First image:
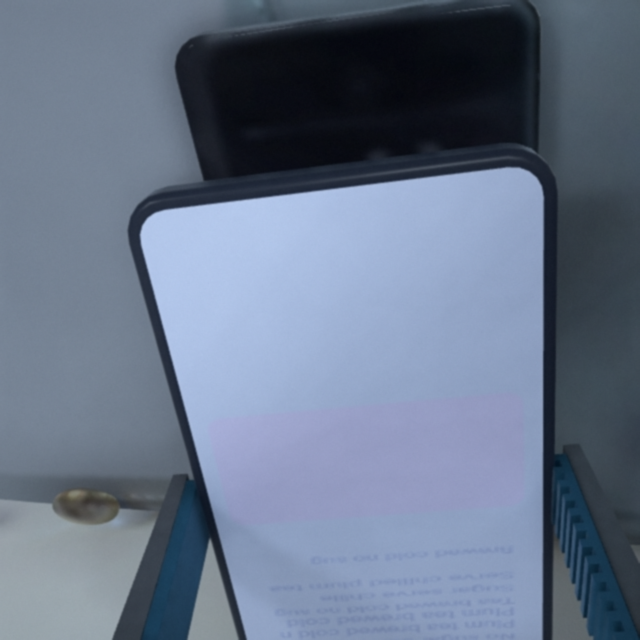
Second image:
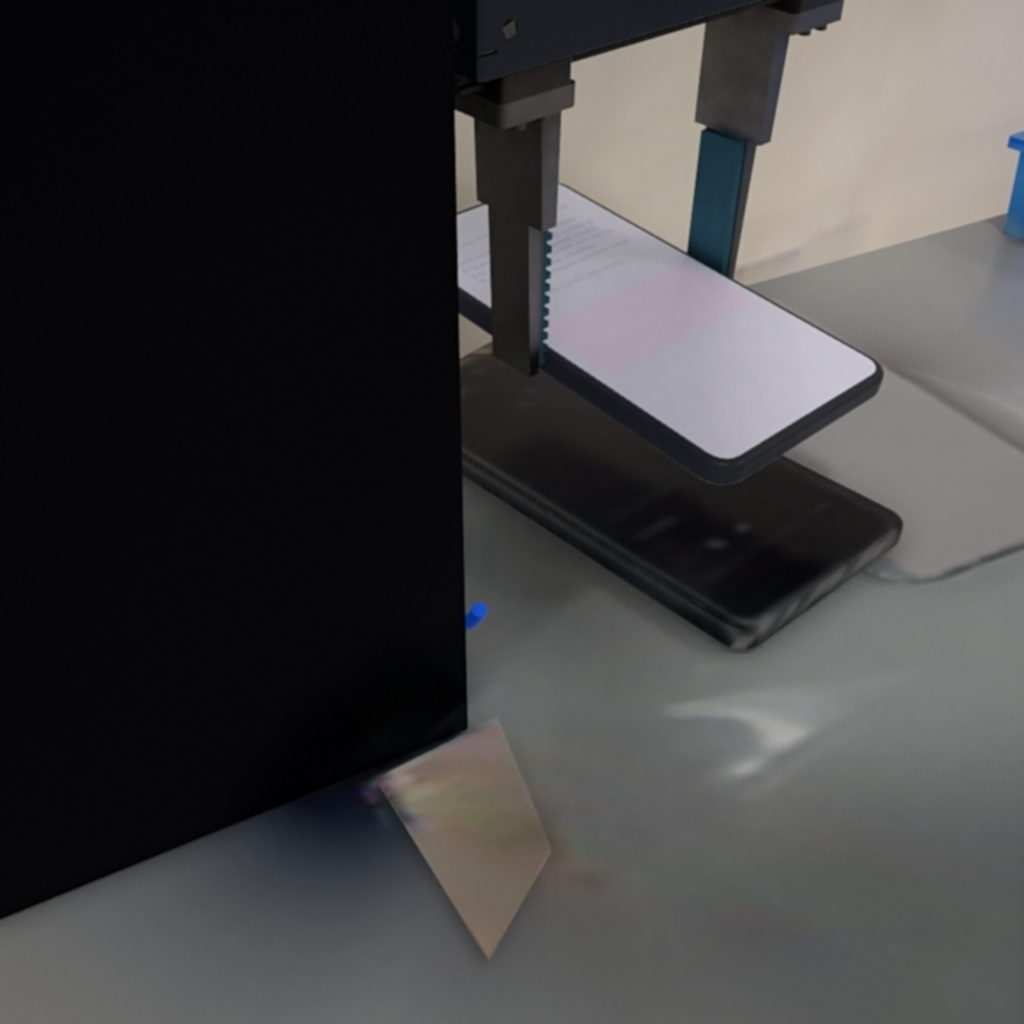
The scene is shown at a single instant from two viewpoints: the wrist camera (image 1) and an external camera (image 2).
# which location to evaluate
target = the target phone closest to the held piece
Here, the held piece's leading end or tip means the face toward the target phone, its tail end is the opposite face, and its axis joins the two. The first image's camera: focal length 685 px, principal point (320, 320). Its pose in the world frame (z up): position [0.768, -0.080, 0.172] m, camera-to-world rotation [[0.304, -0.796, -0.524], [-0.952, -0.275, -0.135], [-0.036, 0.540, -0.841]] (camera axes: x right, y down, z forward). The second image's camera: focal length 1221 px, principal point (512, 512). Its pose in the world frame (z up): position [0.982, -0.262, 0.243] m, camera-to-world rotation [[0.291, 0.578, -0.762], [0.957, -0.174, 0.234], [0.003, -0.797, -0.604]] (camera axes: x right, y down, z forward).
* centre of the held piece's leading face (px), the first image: (372, 476)
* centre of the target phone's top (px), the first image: (390, 344)
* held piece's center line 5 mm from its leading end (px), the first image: (373, 490)
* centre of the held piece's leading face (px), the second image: (622, 321)
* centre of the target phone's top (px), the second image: (618, 450)
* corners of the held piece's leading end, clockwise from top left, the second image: (377, 259), (550, 194), (889, 389), (720, 495)
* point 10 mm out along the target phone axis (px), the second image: (619, 426)
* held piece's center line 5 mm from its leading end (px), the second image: (624, 308)
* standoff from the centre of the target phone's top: 43.4 mm
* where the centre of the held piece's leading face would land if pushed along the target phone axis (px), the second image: (615, 433)
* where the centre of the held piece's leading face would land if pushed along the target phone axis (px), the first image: (368, 368)
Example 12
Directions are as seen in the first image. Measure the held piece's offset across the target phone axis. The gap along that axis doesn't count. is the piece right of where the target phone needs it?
no
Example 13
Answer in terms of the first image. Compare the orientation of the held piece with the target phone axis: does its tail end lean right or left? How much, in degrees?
0 deg
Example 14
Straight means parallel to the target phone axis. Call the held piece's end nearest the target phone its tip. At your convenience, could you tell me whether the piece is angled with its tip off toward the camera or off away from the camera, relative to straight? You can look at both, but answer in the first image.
Away
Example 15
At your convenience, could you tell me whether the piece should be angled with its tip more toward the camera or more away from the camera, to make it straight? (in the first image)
Toward
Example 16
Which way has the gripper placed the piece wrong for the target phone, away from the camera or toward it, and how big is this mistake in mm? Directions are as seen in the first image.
Away from the camera, 8.1 mm.
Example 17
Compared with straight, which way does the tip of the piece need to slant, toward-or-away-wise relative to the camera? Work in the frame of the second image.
Toward the camera
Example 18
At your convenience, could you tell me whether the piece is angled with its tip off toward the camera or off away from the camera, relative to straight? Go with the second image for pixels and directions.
Away
